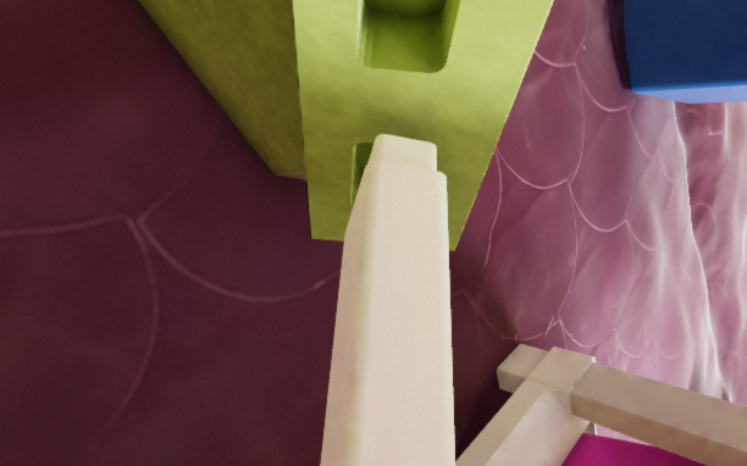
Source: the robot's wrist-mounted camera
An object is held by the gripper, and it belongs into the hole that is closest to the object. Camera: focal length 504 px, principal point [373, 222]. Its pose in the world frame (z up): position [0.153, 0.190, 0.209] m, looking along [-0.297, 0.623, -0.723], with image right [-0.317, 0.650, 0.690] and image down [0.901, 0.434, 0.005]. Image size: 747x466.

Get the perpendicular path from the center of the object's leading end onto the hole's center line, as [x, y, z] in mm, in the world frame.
[5.4, 13.0, -13.4]
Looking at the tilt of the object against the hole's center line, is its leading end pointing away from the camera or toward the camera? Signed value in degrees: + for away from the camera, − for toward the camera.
1.0
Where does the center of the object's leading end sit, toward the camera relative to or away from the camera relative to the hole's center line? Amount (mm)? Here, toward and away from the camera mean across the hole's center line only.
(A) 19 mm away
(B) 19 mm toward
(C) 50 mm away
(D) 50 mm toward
B
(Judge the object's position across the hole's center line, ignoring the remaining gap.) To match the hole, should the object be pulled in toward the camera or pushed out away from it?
Pushed out
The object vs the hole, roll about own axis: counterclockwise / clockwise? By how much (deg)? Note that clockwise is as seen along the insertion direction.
Clockwise, 8.3 deg
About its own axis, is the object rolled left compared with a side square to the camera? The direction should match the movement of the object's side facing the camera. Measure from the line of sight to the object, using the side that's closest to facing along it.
No
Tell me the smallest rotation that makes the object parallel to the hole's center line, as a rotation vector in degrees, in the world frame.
[0, 1, 1]
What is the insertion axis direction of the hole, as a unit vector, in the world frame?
[-0.93, 0.02, -0.36]
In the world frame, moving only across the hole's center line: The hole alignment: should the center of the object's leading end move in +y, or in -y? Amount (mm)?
+y, 13 mm
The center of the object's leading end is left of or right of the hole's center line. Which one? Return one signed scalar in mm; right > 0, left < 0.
2
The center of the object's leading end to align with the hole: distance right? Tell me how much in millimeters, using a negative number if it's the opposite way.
-2
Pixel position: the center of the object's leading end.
[392, 178]
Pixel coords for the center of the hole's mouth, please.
[384, 185]
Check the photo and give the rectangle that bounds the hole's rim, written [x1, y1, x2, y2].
[349, 141, 427, 220]
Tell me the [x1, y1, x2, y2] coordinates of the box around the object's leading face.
[354, 132, 438, 215]
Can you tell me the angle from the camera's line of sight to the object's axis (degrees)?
50.8 deg
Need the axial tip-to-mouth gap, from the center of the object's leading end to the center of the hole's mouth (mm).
12 mm
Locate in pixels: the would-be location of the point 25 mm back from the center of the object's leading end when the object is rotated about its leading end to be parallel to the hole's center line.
[388, 255]
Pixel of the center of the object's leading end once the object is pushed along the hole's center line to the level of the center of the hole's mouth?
[394, 145]
